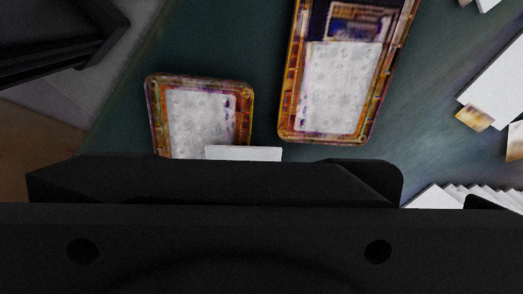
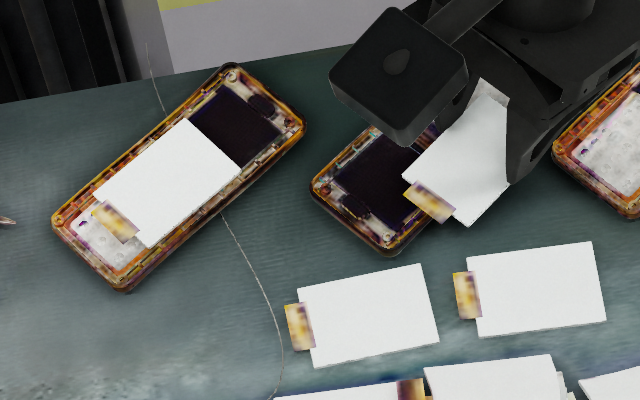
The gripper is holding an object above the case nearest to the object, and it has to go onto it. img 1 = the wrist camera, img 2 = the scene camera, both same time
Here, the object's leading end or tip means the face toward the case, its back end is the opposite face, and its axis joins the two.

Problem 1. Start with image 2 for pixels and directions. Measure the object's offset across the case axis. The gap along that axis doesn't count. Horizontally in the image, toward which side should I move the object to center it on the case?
The left.
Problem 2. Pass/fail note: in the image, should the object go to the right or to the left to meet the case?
To the left
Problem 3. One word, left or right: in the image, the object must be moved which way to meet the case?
left
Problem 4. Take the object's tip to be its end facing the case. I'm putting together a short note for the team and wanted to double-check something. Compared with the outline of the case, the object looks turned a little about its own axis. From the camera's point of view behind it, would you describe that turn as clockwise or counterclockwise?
Counterclockwise
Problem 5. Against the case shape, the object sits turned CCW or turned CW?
CCW
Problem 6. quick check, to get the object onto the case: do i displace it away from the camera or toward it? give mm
away from the camera, 17 mm
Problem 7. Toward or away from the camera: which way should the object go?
Away from the camera
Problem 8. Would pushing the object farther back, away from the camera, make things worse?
No
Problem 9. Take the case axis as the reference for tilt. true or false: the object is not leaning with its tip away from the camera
false
